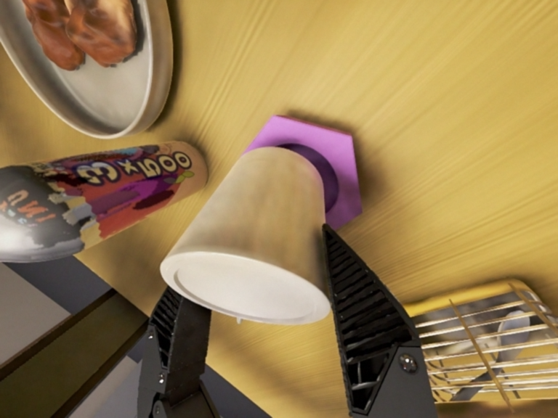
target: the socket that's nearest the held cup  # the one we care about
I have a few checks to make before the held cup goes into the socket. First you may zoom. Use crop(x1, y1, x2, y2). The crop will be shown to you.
crop(120, 90, 370, 340)
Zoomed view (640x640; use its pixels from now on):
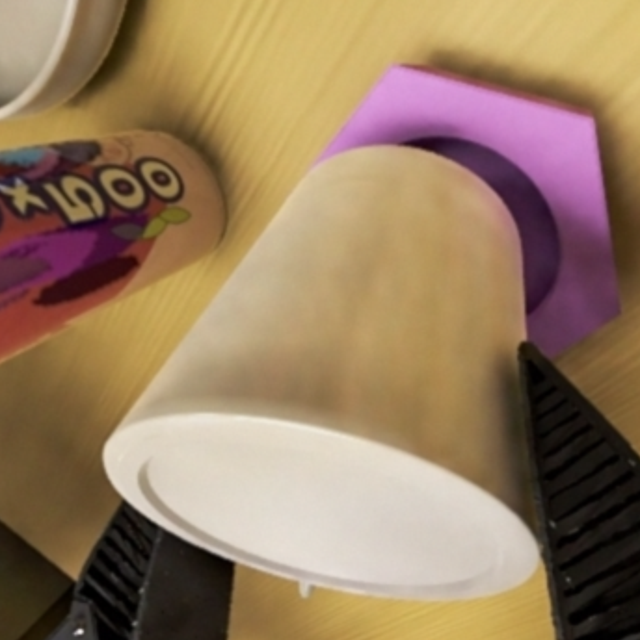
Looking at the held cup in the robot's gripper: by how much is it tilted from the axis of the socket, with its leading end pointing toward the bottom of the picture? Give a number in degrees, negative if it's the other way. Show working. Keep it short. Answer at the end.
Leading end at (402, 250)
50 mm back along its center line: (370, 371)
If it were straight, that would be at (336, 316)
The difference has a component of 57.6 px toward the bottom of the picture
At about 3.41 px/mm, that's 57.6 / 3.41 = 16.9 mm
Its back end leans asin(16.9 / 50) = 20° that way, so its leading end points toward the top of the picture
Final answer: -20
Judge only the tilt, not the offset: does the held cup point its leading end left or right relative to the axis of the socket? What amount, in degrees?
left, 8°
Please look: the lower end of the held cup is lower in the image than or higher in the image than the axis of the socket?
higher
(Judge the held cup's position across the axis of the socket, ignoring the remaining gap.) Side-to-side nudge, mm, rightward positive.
10.5 mm
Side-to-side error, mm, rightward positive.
-10.5 mm
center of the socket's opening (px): (442, 254)
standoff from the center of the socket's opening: 13.3 mm
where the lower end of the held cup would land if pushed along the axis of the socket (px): (414, 238)
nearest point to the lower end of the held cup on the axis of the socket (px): (432, 267)
